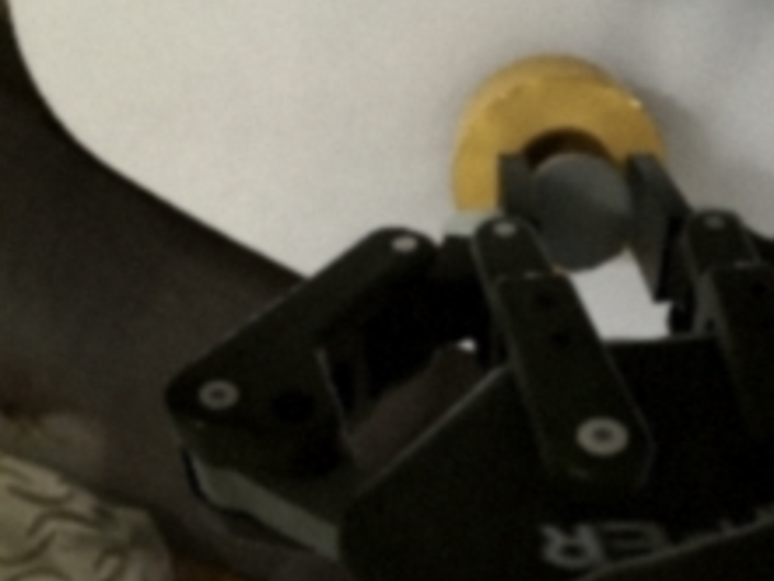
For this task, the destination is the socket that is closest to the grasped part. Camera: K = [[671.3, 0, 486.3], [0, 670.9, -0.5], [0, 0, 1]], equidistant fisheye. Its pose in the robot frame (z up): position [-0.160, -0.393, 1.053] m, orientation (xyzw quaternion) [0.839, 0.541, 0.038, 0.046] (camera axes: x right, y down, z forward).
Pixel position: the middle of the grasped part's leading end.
(570, 208)

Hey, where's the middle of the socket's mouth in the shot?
(561, 182)

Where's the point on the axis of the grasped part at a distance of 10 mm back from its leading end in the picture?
(576, 211)

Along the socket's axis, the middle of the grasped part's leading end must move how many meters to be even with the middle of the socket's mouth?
Hard to tell at this size: probably 0.0130 to 0.0340 m. A closer look would settle it.

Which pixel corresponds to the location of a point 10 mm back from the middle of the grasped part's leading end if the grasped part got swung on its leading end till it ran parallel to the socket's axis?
(575, 225)

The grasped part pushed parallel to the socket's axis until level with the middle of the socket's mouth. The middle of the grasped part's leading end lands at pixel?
(563, 185)

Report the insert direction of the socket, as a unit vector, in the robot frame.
[0.00, 0.00, -1.00]

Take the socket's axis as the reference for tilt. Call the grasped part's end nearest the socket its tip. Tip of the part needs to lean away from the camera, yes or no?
No
